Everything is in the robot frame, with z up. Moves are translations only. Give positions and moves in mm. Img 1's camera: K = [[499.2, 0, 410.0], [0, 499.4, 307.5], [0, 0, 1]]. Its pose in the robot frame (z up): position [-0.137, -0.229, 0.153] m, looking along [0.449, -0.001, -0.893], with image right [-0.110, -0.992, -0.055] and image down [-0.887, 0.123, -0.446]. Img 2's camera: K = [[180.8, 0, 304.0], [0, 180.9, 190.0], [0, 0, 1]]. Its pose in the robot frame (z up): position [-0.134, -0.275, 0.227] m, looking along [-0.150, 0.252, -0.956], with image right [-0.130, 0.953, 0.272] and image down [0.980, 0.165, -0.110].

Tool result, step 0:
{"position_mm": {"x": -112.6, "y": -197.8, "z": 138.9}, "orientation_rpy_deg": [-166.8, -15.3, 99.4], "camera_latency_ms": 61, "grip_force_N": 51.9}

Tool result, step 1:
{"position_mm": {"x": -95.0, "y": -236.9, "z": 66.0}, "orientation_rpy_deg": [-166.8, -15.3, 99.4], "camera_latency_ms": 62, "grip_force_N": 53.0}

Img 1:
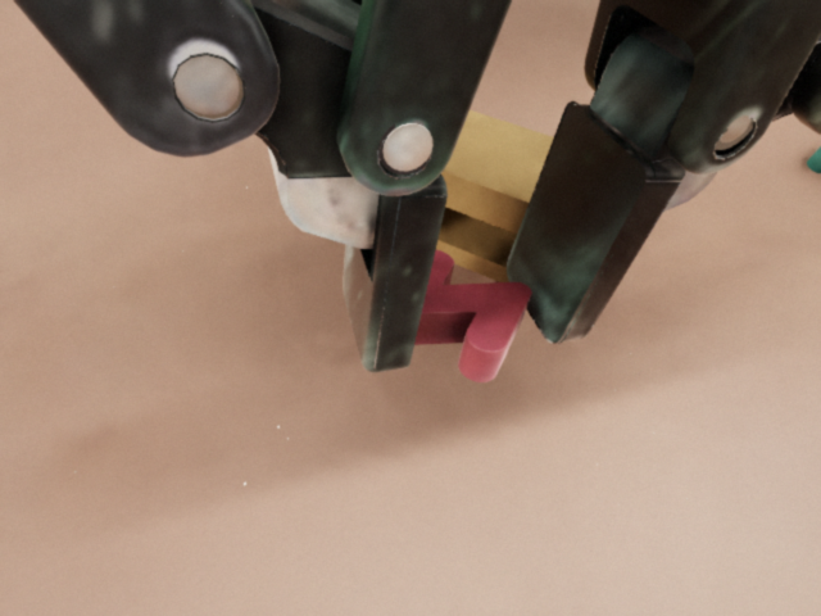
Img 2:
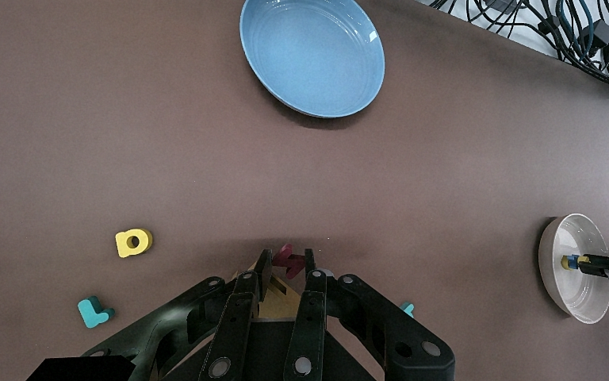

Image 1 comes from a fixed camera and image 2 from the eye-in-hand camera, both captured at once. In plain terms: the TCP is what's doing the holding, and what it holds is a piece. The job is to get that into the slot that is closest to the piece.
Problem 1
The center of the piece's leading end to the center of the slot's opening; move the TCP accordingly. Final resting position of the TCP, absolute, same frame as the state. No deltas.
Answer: {"x": -83.2, "y": -239.2, "z": 64.2}
